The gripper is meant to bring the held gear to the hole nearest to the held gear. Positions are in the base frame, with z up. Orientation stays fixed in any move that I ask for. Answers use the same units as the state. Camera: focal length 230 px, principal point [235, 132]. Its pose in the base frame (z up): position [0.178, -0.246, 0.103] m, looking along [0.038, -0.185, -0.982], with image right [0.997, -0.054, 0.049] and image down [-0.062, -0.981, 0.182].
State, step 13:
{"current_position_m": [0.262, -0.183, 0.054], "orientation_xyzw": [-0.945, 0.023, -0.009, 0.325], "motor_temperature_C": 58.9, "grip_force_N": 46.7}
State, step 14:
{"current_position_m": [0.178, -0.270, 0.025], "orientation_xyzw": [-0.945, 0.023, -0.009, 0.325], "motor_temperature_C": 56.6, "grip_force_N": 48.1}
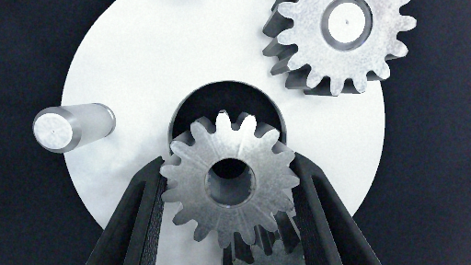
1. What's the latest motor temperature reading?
56.6 C
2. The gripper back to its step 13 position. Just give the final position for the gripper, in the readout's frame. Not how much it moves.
[0.262, -0.183, 0.054]
